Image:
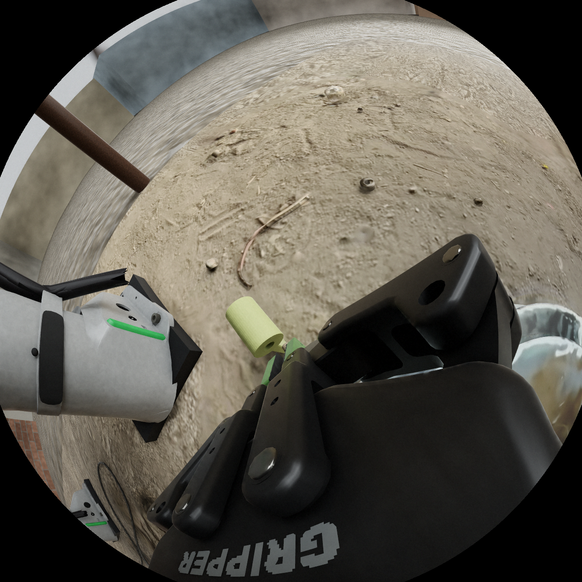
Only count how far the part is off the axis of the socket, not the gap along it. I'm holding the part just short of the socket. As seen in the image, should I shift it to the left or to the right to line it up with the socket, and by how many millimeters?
To the left, 8.5 mm
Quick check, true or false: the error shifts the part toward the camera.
True
